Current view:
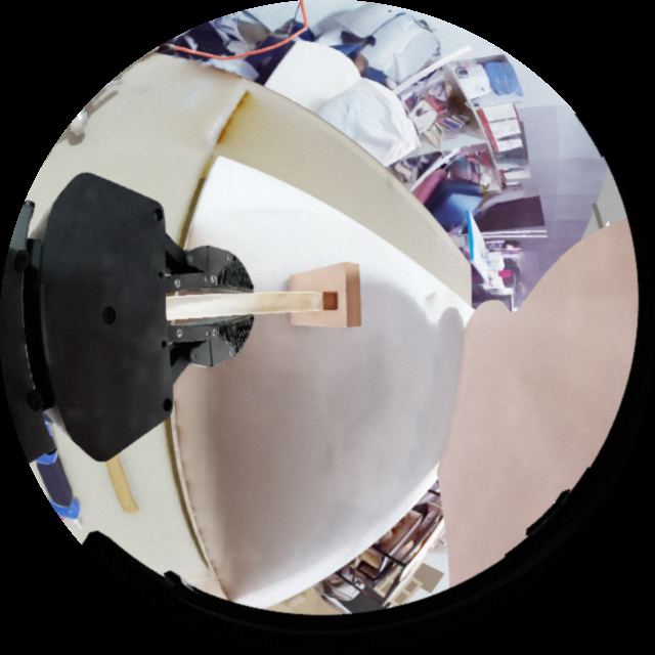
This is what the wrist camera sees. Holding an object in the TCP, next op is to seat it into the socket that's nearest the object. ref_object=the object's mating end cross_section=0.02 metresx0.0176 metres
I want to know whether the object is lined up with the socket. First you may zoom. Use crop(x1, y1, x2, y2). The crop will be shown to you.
crop(230, 240, 360, 370)
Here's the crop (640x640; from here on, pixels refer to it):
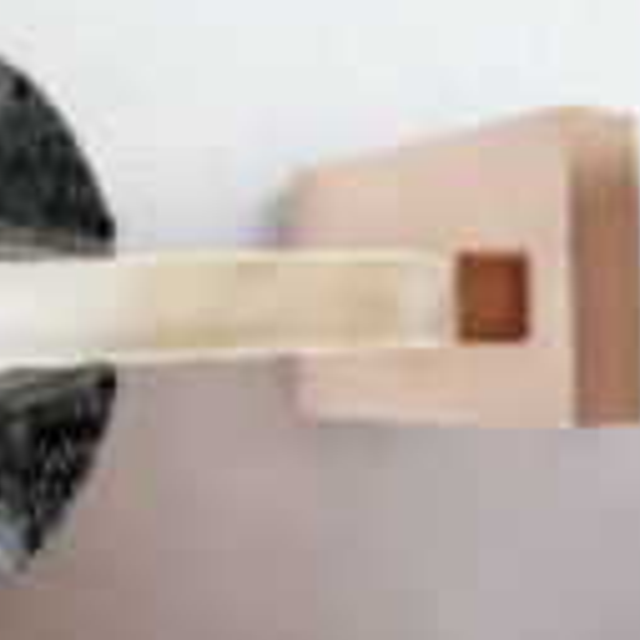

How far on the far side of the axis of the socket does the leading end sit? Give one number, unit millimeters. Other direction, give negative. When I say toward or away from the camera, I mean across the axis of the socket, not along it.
14.8

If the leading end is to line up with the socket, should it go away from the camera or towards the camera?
Towards

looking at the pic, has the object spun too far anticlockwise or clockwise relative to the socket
clockwise

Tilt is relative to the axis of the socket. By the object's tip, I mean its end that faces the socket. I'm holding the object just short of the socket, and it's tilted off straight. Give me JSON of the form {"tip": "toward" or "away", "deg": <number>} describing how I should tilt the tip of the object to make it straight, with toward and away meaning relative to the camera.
{"tip": "away", "deg": 11.5}

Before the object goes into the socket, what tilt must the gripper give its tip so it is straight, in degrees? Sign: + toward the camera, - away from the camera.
-11.5°

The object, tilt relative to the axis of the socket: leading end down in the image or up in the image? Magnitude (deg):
Up, 0.7°

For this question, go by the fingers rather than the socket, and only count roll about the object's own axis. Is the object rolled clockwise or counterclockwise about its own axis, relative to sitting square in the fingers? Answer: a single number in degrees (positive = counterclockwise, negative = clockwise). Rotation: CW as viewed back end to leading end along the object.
-4.7

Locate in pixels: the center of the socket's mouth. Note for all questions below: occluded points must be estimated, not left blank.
(491,295)

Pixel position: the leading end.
(424,298)

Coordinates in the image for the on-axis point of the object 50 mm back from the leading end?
(186,302)

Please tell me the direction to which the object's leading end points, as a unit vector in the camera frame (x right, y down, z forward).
[0.86, -0.06, 0.51]

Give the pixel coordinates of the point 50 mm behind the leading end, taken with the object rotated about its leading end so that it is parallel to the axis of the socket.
(207,298)

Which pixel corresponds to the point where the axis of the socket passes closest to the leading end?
(473,295)

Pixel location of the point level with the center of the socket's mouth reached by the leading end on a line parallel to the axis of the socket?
(442,298)
